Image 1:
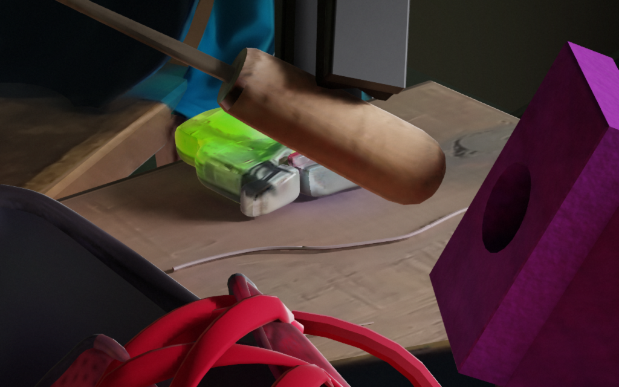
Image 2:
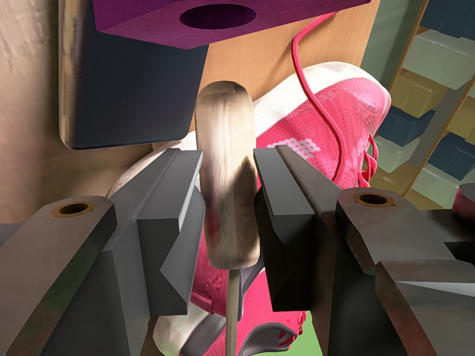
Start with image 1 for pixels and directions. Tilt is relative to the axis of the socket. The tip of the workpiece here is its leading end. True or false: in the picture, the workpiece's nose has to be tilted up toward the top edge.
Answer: True
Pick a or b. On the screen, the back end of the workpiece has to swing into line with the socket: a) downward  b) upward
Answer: a
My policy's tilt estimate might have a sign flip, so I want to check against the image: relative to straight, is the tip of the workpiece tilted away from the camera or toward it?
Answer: The tip is tilted toward the camera.
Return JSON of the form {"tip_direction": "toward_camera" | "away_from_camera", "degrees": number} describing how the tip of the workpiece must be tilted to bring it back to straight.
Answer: {"tip_direction": "away_from_camera", "degrees": 4}
